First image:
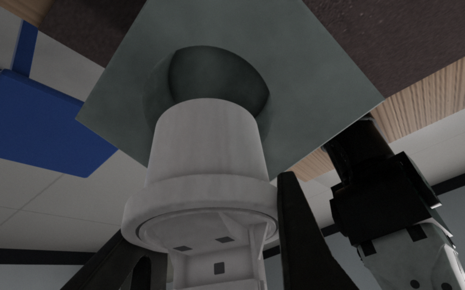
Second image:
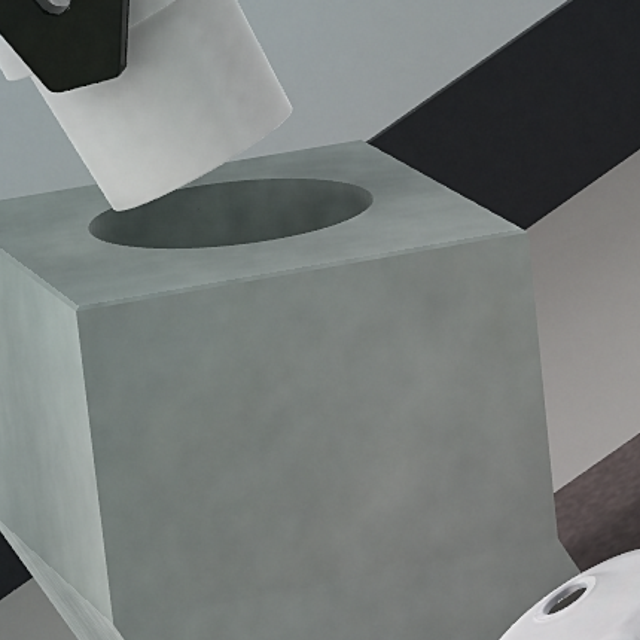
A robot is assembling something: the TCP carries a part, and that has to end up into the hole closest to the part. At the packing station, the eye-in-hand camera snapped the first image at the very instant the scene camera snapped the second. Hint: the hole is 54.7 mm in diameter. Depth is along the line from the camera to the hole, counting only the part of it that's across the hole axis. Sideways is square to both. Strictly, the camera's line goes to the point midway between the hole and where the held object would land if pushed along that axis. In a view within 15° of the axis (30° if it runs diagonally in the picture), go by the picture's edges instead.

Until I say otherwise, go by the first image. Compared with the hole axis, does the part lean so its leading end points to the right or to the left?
left
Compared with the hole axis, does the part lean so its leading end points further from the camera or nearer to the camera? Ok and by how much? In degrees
nearer, 17 deg
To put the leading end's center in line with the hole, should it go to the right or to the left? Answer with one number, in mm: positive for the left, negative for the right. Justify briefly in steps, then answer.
Leading end at (207, 134), hole at (206, 114)
Gap along the axis ≈ 10.9 mm
Pushed straight in, it lands at (212, 121)
Its miss has a component of 7.6 px to the right
Scale that way ≈ 2.38 px/mm
Offset = 7.6 / 2.38 = 3.2 mm
So: 3.2
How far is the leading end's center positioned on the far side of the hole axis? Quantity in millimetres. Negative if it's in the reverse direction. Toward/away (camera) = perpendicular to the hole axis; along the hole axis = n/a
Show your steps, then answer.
The first image: leading end at (207, 134), hole at (206, 114)
The second image: leading end at (203, 159), hole at (230, 212)
Let g be the gap along the axis, d the offset away from the first image's camera, and s the offset to the right in the first image
s ≈ 3.2 mm
In the first image it looks 7.2 mm out along the axis: 0.47 g + 0.88 d - 0.03 s = 7.2
In the second image it looks 10.6 mm out along the axis: 0.97 g + 0.18 d - 0.13 s = 10.6
Solving: g = 10.9 mm, d = 2.5 mm
So: 2.5
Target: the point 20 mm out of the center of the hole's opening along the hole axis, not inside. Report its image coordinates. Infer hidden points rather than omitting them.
(196, 138)
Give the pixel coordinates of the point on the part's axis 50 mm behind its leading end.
(209, 277)
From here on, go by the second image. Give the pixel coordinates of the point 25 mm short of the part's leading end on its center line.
(138, 45)
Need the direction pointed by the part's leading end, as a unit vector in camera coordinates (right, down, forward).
[0.48, 0.85, 0.22]
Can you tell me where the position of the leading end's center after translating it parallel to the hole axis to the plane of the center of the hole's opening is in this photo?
(209, 214)
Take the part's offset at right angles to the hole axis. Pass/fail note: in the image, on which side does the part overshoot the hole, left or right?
Left
